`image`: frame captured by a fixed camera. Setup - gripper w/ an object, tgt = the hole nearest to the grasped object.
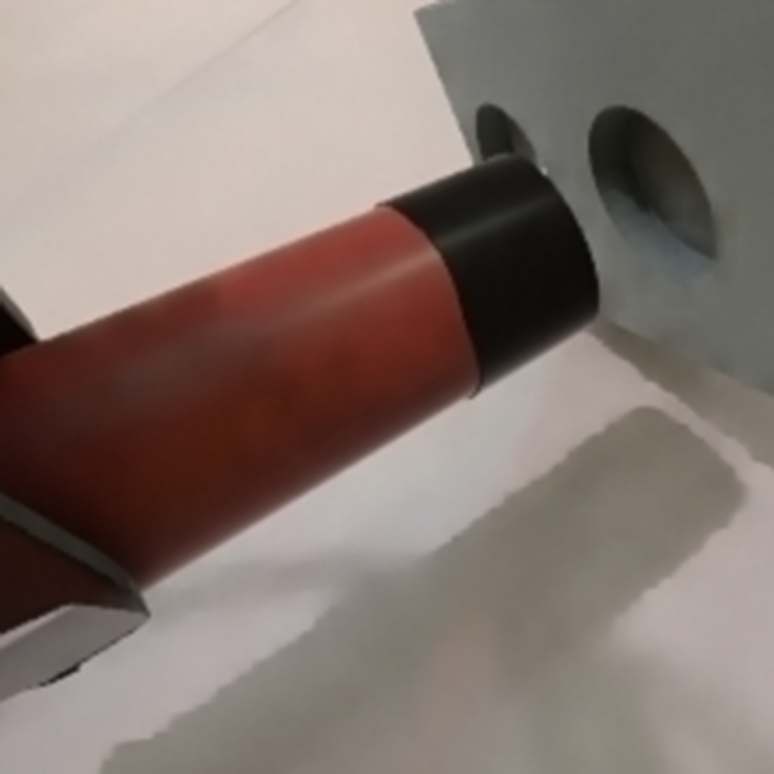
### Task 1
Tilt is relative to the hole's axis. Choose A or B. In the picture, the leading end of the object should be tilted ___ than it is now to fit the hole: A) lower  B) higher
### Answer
B

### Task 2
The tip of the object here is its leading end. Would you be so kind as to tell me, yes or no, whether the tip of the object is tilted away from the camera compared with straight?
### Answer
Yes

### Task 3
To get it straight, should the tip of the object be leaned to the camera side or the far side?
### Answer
Lean it 4° to the camera side.

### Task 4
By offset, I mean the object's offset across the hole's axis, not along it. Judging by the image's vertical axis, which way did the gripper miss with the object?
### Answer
Up

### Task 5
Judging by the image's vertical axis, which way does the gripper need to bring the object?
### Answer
Down
